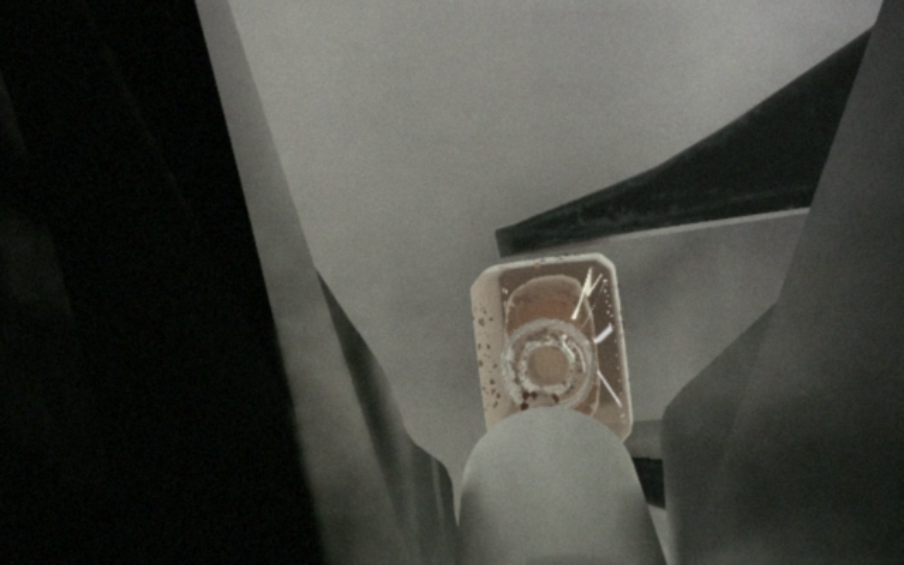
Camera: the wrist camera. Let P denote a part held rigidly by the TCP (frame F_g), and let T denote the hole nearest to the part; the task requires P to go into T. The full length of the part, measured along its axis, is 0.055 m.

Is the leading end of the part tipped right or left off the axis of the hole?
left

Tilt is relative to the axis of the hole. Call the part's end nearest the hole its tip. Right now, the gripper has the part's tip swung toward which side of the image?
Left

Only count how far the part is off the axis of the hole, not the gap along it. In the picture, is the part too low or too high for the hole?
It's too low in the picture.

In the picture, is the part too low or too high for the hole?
It's too low in the picture.

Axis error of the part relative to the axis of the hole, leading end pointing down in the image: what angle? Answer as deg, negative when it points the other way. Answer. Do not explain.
-8.9

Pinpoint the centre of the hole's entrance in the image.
(545, 370)

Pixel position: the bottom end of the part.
(538, 405)

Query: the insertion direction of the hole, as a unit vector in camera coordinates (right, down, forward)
[0.15, -0.03, 0.99]

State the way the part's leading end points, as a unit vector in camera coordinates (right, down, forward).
[0.04, -0.19, 0.98]

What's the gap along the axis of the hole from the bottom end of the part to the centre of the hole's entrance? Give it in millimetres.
Unclear when looking along the axis: roughly 14 to 29 mm. A side view would settle it.

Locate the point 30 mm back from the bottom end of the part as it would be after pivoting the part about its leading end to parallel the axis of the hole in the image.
(510, 459)

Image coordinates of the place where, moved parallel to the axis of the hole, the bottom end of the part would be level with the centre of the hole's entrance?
(549, 384)
